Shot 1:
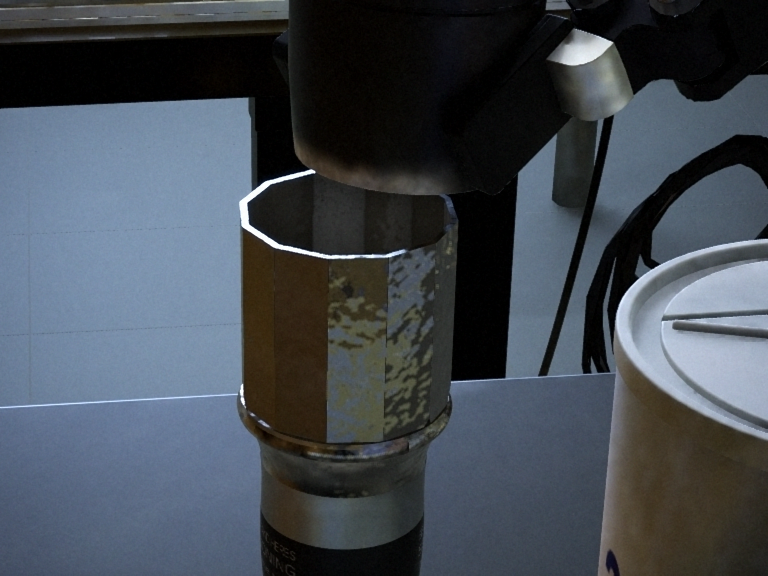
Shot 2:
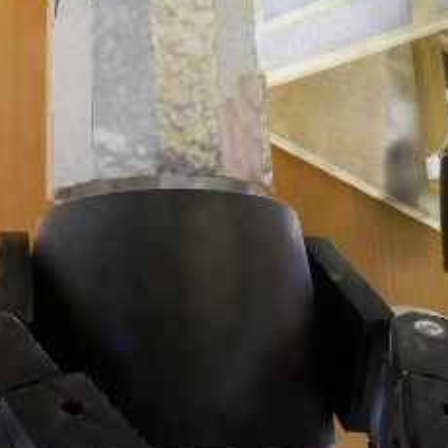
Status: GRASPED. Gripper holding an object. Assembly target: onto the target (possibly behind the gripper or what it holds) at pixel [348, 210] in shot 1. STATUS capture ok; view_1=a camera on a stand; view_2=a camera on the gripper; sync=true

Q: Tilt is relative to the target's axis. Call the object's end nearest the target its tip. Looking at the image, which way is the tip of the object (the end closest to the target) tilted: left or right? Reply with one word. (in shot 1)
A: left

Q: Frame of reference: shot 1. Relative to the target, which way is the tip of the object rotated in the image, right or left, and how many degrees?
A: Left, 2 degrees

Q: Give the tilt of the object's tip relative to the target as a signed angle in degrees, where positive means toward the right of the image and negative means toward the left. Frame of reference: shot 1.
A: -2°

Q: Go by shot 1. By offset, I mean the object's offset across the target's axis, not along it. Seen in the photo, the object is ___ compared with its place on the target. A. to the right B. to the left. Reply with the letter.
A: A

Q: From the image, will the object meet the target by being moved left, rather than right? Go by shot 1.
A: Yes

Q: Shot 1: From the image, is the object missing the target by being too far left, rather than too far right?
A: No

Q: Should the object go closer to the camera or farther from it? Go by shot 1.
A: Closer

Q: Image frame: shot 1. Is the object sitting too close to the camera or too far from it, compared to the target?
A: Too far

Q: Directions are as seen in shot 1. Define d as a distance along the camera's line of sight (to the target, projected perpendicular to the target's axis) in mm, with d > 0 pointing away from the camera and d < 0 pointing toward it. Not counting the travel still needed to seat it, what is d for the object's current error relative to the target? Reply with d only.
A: 13.6

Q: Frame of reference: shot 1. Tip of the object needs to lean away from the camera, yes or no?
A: Yes

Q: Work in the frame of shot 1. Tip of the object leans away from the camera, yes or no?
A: No

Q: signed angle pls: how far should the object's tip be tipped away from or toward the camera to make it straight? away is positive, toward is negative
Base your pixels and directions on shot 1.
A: +3°
